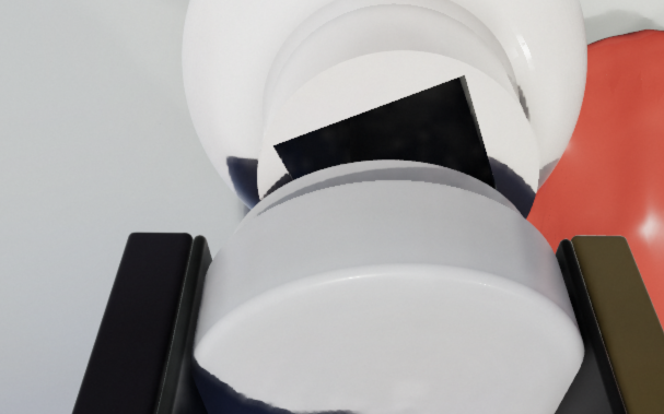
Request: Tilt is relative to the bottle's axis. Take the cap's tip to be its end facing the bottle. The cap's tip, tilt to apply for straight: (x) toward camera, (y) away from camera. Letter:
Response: y
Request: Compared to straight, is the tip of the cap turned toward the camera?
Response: Yes
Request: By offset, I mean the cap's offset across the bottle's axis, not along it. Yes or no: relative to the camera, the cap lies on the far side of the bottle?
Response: Yes
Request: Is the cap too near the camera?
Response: No
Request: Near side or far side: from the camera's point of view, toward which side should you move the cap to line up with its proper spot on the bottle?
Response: Near side
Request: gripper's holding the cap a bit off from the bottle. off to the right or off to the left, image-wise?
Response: to the left
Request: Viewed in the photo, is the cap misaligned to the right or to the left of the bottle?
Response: Left
